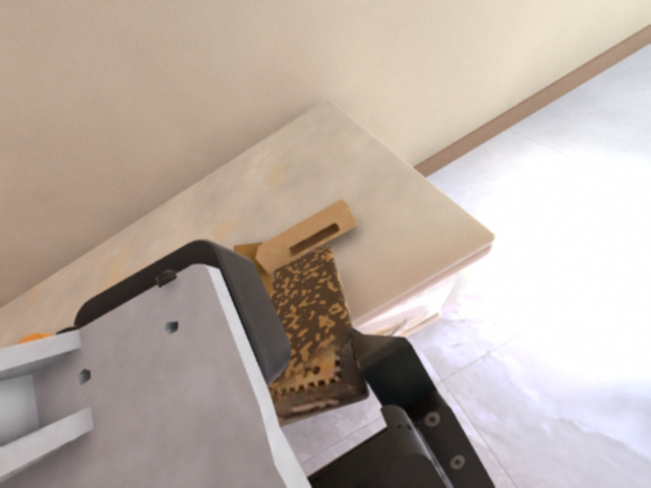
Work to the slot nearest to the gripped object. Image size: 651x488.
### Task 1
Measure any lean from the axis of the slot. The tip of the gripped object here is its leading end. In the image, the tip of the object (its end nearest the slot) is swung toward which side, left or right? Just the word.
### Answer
right
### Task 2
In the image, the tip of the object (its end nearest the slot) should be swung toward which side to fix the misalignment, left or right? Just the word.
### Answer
left
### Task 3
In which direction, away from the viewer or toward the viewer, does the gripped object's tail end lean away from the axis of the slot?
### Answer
away
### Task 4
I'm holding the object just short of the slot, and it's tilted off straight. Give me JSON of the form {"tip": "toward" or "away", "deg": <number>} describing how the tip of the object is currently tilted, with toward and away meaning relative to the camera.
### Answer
{"tip": "toward", "deg": 6}
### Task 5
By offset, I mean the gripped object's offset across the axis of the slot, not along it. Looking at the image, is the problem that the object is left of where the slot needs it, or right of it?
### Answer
It's left of it.
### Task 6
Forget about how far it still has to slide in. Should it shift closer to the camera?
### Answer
Yes
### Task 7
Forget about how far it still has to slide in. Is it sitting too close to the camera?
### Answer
No
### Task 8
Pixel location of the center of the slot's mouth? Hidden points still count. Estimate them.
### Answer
(312, 240)
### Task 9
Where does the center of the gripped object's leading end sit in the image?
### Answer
(302, 259)
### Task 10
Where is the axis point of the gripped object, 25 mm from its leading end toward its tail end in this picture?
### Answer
(303, 272)
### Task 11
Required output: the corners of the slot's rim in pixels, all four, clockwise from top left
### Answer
(283, 250), (336, 221), (340, 230), (289, 258)
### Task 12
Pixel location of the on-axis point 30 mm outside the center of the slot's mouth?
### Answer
(315, 251)
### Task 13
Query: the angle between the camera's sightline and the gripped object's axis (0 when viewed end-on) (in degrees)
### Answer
37°
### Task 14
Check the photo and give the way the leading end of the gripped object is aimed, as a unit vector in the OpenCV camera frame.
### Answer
[-0.12, -0.54, 0.83]
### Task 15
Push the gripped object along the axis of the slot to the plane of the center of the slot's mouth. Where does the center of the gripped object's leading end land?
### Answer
(301, 248)
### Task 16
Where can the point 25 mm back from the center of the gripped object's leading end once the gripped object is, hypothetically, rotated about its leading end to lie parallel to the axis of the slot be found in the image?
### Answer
(304, 270)
